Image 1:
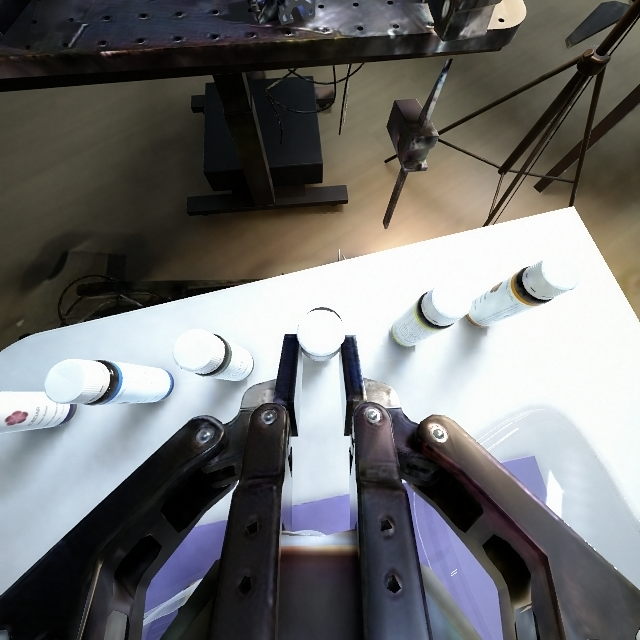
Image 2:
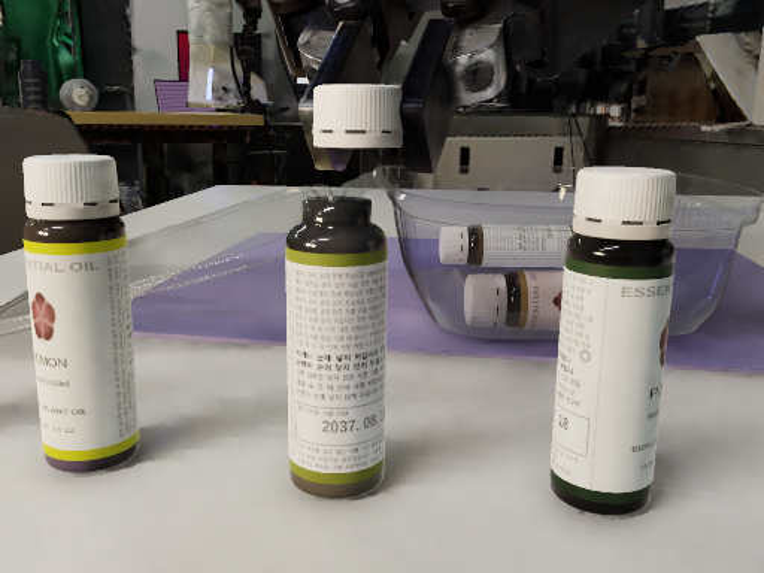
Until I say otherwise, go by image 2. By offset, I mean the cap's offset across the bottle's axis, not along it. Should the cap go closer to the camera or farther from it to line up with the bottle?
Closer
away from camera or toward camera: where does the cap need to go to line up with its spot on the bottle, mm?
toward camera, 9.4 mm
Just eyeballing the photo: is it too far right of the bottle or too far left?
It's too far right.
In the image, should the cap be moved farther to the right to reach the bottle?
No
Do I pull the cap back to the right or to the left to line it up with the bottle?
left
